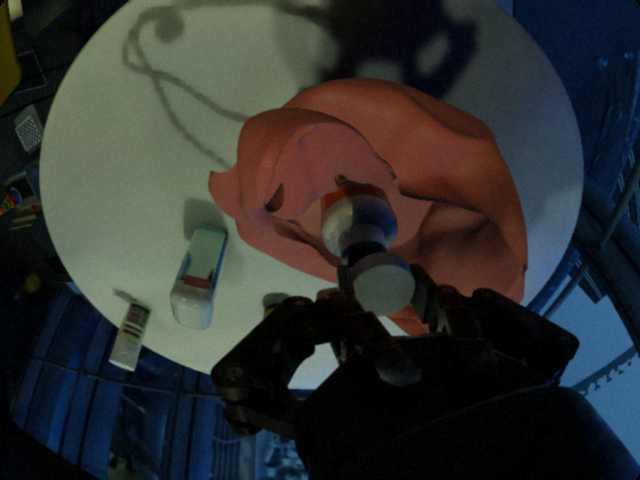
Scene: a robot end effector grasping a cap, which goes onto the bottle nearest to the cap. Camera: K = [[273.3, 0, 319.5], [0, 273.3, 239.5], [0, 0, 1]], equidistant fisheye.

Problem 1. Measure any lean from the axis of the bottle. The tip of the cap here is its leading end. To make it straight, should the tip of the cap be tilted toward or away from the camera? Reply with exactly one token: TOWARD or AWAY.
TOWARD
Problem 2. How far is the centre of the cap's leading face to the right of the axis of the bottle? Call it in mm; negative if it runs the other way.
+6.5
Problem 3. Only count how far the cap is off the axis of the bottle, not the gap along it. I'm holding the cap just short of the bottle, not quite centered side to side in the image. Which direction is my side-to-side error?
Rightward.
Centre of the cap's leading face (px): [379, 280]
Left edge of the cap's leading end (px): [347, 286]
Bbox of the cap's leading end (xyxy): [347, 252, 410, 304]
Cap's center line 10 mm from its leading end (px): [382, 290]
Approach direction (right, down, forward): [-0.03, -0.70, 0.72]
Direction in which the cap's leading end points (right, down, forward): [0.01, -0.48, 0.88]
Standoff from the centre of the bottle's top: 20.7 mm
